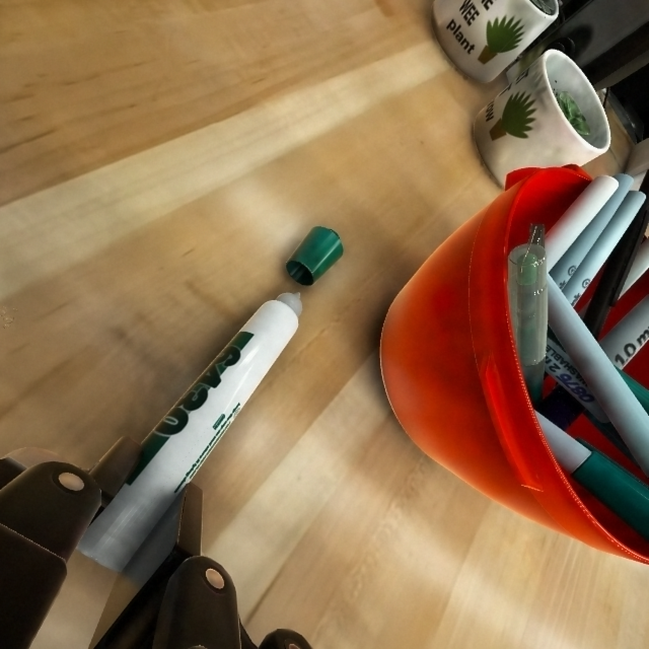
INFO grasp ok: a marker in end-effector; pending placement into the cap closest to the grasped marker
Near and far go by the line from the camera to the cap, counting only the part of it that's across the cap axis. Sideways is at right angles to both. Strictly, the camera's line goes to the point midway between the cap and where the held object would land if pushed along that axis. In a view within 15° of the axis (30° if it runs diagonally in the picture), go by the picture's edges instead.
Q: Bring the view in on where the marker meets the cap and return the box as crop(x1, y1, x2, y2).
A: crop(220, 240, 360, 380)
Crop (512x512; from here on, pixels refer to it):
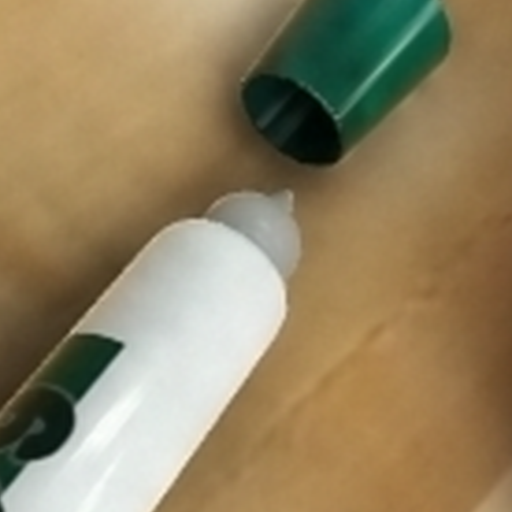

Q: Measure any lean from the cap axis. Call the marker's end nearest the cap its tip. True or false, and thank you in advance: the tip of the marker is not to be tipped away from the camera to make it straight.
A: True

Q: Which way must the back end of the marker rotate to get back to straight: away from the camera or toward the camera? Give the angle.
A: Away from the camera, 10°

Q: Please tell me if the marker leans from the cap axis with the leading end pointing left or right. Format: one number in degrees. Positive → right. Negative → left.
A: -1
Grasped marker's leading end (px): [288, 193]
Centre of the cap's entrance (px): [292, 121]
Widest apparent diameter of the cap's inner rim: 118 px
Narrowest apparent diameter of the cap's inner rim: 62 px
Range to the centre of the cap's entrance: 14.7 cm
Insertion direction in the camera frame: [0.52, -0.71, 0.47]
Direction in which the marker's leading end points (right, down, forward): [0.43, -0.66, 0.62]
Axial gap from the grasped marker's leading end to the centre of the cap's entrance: 5.9 mm
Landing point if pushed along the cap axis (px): [315, 161]
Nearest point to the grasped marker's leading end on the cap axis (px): [264, 152]
